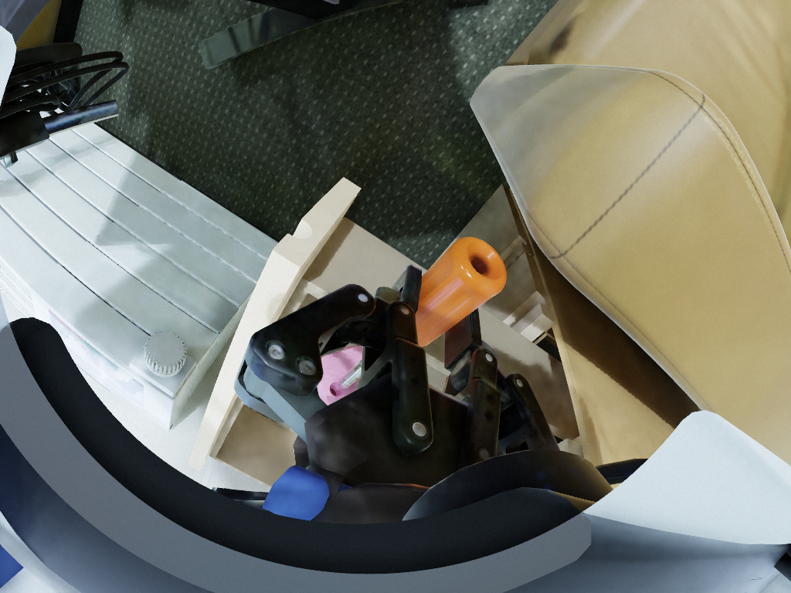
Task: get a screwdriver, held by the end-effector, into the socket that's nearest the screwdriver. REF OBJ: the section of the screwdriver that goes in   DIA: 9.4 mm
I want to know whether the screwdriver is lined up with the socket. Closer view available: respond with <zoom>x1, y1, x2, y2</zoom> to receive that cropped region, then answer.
<zoom>300, 330, 400, 430</zoom>
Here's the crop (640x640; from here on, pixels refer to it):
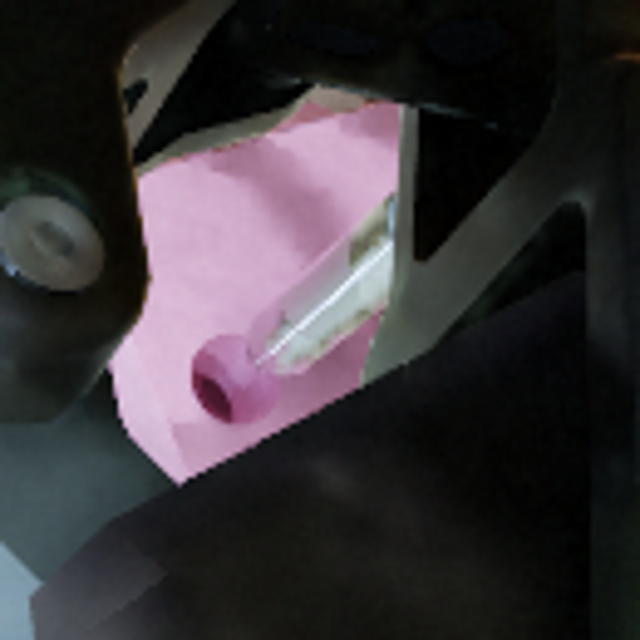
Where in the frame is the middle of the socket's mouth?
(235, 379)
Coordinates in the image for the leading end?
(252, 365)
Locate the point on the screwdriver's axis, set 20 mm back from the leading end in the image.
(304, 321)
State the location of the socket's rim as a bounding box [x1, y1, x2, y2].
[190, 334, 279, 425]
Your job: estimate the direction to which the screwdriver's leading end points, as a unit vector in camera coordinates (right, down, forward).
[-0.45, 0.48, 0.75]
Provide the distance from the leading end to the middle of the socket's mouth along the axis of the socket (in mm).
0.5
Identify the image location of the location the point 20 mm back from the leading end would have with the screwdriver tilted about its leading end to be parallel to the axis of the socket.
(307, 324)
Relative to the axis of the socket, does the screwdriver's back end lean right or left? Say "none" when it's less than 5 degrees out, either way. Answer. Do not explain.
none
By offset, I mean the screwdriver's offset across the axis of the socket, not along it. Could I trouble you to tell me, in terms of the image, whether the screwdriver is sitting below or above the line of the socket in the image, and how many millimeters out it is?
Above, 2.2 mm
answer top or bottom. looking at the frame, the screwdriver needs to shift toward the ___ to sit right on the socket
bottom
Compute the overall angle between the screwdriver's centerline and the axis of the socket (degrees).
2
